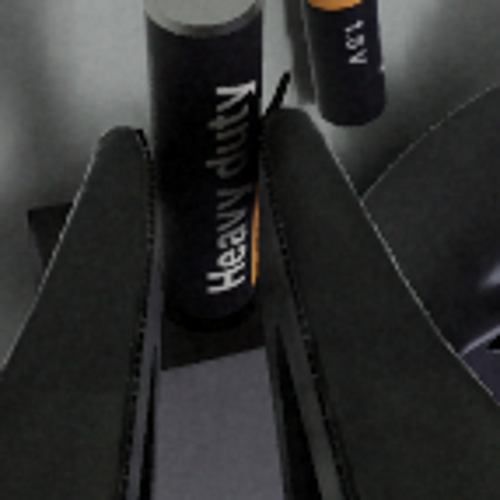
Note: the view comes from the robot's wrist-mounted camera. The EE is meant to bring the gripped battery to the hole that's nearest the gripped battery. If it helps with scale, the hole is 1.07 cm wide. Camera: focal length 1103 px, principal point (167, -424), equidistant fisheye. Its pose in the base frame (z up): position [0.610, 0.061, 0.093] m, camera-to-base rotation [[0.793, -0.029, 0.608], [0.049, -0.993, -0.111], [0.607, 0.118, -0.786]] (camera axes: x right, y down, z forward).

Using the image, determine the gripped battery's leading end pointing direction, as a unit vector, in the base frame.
[0.19, -0.97, -0.12]
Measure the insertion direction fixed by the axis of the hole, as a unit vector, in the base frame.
[0.08, -1.00, 0.00]
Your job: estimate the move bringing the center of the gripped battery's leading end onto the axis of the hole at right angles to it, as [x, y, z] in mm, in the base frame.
[-0.2, 0.0, 0.2]
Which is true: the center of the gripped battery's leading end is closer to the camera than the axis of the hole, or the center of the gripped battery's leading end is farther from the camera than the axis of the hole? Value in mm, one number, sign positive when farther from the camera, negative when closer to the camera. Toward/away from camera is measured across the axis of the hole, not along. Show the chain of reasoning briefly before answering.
Leading end at (208, 288), hole at (208, 298)
Gap along the axis ≈ 1.3 mm
Pushed straight in, it lands at (208, 296)
Its miss has a component of 1.7 px farther from the camera
Scale that way ≈ 6.29 px/mm
Offset = 1.7 / 6.29 = 0.3 mm
Answer: 0.3
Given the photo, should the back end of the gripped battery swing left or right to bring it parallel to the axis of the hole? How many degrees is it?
1° right
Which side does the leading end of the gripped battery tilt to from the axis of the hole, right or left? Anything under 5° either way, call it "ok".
ok
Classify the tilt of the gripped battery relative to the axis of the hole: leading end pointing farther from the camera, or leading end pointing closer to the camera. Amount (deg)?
9° farther
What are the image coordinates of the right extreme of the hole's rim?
(258, 297)
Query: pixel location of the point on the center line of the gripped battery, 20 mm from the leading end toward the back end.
(206, 176)
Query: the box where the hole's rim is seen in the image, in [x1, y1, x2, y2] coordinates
[159, 265, 258, 332]
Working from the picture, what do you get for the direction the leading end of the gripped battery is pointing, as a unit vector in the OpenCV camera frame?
[0.03, 0.95, 0.32]
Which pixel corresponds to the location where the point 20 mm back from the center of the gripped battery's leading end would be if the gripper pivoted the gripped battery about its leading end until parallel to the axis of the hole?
(208, 153)
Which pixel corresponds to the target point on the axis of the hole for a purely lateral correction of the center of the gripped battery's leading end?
(208, 290)
